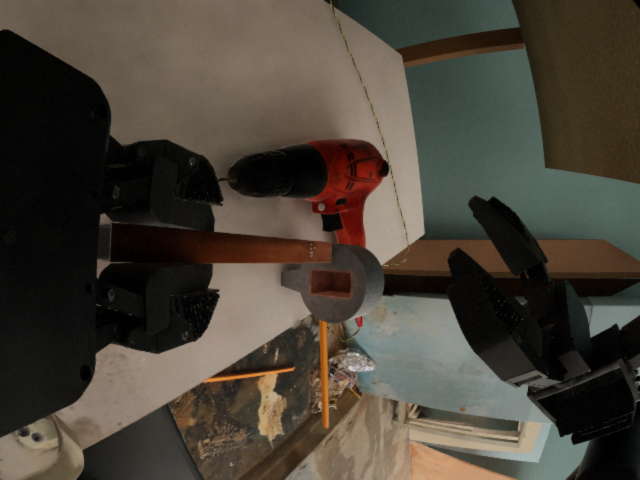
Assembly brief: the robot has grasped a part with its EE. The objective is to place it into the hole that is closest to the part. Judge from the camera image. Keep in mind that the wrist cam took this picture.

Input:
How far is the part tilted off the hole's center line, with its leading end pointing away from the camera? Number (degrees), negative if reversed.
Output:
3
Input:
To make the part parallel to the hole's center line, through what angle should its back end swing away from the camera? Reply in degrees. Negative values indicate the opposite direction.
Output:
3
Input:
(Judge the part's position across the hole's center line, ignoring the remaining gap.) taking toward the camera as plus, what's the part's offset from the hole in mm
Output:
-6.2 mm
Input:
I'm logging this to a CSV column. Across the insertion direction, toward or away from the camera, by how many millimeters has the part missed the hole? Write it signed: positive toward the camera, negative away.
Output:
-6.2
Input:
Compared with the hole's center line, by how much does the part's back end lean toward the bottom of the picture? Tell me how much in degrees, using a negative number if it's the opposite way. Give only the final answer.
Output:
0
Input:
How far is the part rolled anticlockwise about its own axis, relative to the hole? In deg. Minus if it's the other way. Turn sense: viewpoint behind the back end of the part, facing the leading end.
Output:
0
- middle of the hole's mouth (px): (330, 283)
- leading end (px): (313, 252)
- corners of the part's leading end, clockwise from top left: (296, 242), (332, 242), (331, 262), (296, 261)
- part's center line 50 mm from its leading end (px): (279, 250)
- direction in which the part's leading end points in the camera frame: [0.54, 0.05, 0.84]
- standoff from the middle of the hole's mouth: 16.5 mm
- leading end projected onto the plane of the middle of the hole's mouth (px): (323, 252)
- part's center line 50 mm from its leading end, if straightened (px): (276, 250)
